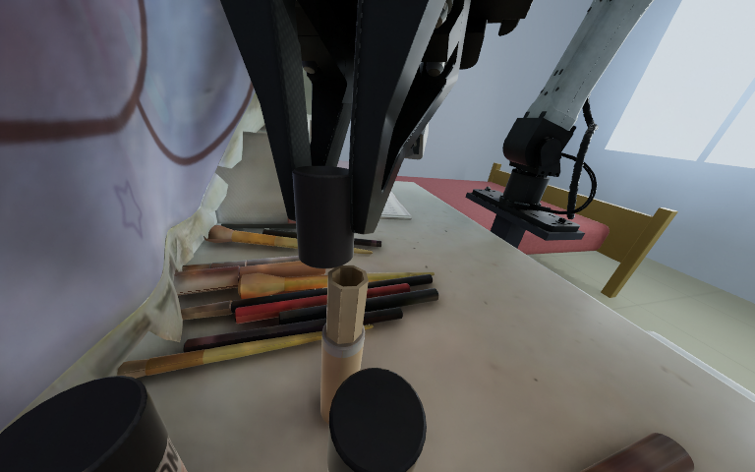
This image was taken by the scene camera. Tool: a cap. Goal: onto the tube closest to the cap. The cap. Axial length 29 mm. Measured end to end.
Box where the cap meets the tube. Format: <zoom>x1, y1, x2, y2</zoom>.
<zoom>220, 120, 430, 330</zoom>
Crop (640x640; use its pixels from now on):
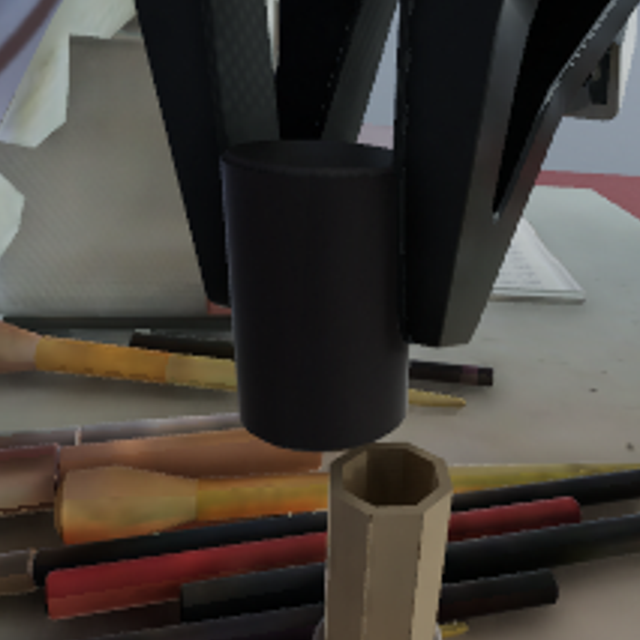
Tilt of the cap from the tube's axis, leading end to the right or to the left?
Right
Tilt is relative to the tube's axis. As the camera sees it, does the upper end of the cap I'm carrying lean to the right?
No
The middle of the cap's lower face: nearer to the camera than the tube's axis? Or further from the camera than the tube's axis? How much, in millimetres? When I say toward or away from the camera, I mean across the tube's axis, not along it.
Further, 5.2 mm
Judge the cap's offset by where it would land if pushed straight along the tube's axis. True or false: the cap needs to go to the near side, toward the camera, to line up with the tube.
True
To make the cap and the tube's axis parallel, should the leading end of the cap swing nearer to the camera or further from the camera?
Further
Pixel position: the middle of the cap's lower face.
(325, 412)
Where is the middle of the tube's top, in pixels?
(391, 475)
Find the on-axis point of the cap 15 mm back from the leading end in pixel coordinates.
(323, 288)
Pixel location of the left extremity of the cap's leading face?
(240, 412)
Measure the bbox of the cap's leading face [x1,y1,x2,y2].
[239, 376, 407, 456]
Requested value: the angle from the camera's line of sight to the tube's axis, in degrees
53°
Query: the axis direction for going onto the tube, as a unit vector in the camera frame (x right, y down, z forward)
[-0.12, 0.89, 0.44]
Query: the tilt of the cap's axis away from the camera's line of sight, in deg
61°
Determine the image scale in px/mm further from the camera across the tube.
5.4
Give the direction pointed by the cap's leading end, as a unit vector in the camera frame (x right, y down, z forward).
[-0.07, 0.91, 0.40]
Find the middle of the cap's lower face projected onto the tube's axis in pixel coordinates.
(394, 440)
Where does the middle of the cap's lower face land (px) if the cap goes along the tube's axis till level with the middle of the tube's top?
(324, 447)
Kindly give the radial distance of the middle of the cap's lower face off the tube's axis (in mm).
9.3 mm
